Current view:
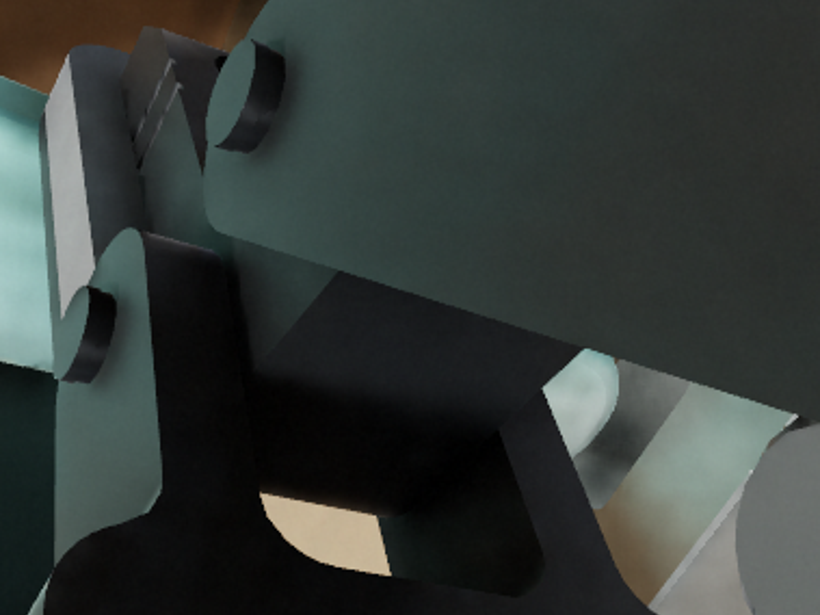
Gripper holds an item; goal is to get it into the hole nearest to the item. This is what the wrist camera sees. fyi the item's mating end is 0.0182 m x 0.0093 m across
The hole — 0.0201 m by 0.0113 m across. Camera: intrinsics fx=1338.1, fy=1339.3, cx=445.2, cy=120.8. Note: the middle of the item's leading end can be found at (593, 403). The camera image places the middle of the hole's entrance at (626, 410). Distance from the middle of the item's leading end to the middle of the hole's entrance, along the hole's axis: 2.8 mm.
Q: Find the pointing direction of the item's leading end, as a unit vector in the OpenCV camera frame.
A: [0.84, 0.33, 0.43]
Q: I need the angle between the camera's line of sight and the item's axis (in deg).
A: 55
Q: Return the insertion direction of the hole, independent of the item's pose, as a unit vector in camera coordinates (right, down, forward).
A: [0.86, 0.31, 0.41]
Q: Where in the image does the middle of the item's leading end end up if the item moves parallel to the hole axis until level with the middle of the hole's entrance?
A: (614, 409)
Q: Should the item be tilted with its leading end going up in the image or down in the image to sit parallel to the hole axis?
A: Up
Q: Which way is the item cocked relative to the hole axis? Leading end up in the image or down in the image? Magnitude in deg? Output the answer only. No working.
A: 2° down
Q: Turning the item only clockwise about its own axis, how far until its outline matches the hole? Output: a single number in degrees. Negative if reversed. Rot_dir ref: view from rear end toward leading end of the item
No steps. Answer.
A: +4
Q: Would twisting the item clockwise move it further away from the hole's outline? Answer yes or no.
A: No
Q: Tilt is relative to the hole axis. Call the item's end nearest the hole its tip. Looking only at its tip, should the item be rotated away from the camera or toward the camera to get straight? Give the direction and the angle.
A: Toward the camera, 2°
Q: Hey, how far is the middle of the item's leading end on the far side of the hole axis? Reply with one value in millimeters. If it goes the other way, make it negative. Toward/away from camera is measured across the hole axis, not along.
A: +2.2
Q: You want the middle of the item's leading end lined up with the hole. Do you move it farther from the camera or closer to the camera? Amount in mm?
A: 2.2 mm closer
